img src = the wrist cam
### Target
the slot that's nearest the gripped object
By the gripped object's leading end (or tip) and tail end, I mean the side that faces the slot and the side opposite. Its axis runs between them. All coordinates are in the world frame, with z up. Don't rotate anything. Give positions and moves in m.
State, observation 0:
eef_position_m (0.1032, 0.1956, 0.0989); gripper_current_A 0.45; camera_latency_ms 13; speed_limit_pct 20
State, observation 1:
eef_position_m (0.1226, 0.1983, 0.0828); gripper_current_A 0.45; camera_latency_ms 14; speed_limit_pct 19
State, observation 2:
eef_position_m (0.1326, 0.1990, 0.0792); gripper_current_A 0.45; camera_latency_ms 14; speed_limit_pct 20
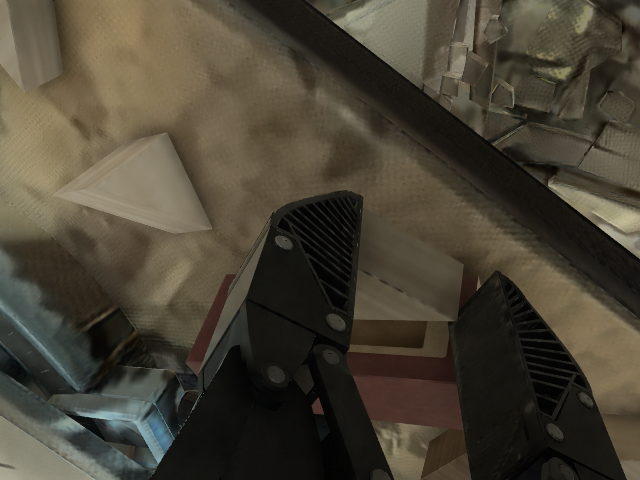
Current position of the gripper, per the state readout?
(0.1326, 0.1990, 0.0792)
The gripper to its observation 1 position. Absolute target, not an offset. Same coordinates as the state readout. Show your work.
Now at (0.1326, 0.1990, 0.0792)
Move by (-0.0100, -0.0007, 0.0036)
x: 0.1326 - 0.0100 = 0.1226
y: 0.1990 - 0.0007 = 0.1983
z: 0.0792 + 0.0036 = 0.0828
Answer: (0.1226, 0.1983, 0.0828)
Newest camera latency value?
14 ms
